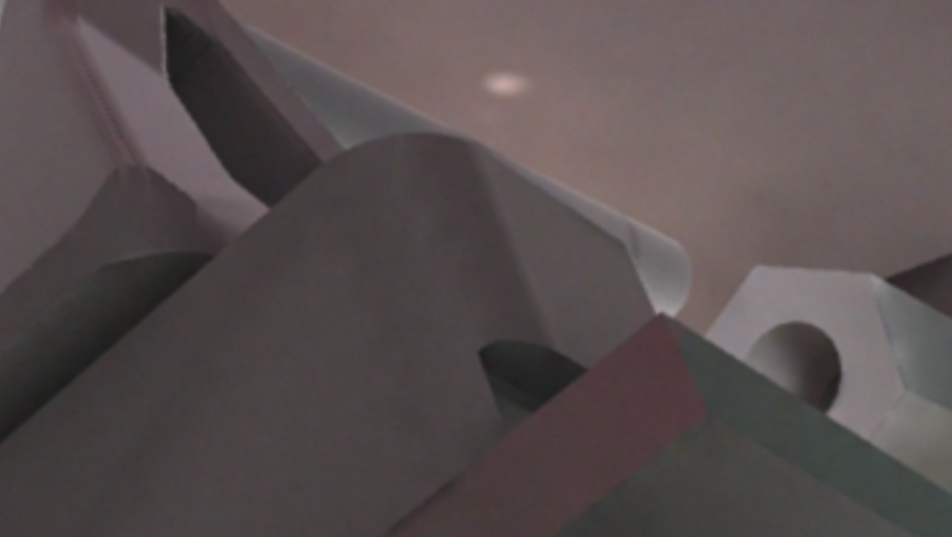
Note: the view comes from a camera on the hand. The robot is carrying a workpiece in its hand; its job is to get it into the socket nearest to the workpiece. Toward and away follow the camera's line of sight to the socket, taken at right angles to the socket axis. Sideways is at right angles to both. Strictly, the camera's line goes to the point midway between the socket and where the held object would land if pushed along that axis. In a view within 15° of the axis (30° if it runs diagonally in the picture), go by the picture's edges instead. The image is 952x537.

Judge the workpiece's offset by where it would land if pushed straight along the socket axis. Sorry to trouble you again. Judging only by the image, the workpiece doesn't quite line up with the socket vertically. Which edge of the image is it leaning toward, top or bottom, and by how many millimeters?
Top, 3.5 mm
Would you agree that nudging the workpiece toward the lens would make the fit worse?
No
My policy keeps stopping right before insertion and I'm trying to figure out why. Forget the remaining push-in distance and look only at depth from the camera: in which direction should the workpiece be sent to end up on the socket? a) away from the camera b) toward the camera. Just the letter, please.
b
